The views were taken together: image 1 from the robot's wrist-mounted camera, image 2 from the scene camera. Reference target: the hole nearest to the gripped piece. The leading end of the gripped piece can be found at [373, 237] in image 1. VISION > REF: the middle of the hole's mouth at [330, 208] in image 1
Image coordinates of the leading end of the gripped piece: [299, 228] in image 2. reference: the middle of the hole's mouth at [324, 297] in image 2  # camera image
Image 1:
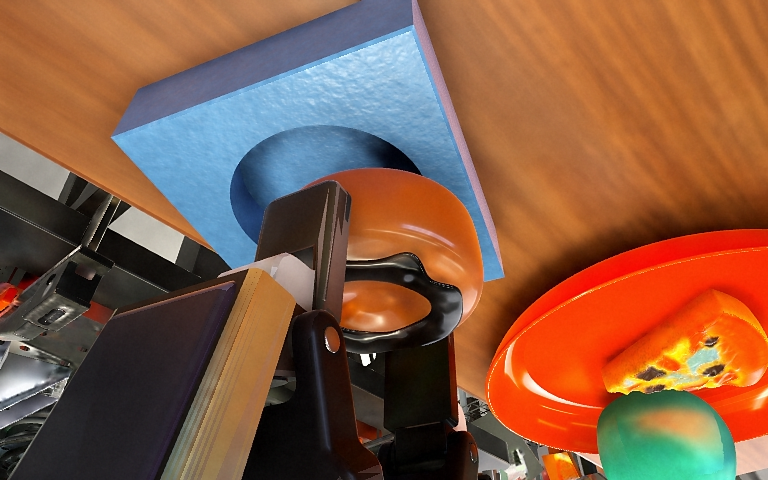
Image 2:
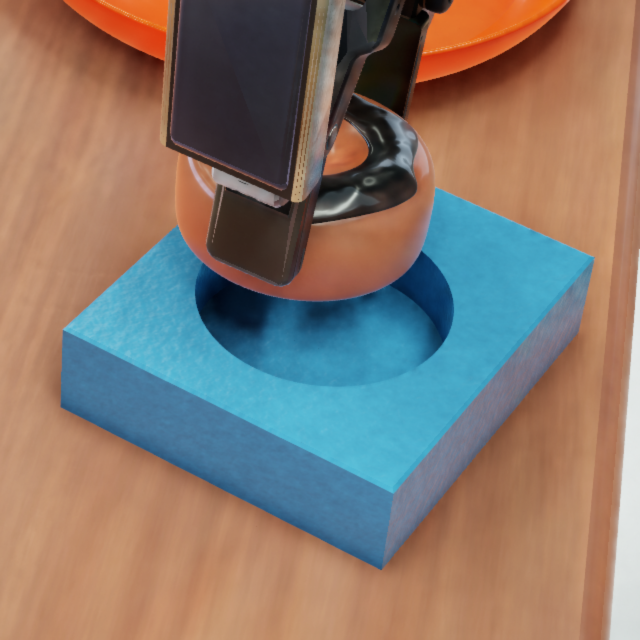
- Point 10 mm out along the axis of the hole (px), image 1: [328, 231]
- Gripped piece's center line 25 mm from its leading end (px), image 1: [374, 308]
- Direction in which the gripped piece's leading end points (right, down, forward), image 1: [-0.02, -0.77, 0.64]
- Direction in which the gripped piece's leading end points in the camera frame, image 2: [-0.12, 0.78, 0.62]
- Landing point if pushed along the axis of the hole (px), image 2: [295, 263]
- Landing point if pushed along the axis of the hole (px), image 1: [374, 211]
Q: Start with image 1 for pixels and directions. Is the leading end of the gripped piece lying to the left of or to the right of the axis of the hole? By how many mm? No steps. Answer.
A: Right, 13 mm
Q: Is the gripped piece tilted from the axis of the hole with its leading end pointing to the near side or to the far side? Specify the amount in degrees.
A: Near side, 3°
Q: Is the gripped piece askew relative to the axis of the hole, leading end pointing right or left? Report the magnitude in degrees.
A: Left, 2°
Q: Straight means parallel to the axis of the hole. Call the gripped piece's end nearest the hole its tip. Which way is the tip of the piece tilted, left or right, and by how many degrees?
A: Left, 2 degrees
